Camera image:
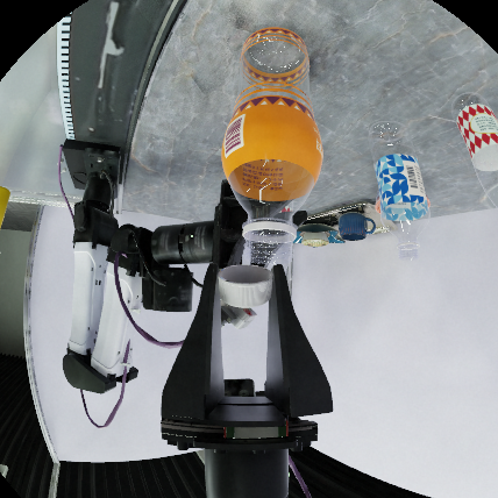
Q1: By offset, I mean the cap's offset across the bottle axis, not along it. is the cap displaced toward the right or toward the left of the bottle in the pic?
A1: toward the left

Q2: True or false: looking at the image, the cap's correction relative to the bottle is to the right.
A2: True

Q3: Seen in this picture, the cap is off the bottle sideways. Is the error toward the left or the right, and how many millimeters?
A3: Toward the left, 12 mm

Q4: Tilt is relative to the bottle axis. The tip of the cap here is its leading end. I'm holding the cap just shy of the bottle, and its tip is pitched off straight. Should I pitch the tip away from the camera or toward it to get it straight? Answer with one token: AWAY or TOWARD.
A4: AWAY

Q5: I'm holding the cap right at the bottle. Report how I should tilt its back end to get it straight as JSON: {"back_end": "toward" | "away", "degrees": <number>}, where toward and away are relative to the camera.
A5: {"back_end": "toward", "degrees": 26.9}

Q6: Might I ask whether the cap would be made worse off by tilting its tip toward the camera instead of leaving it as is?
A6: Yes
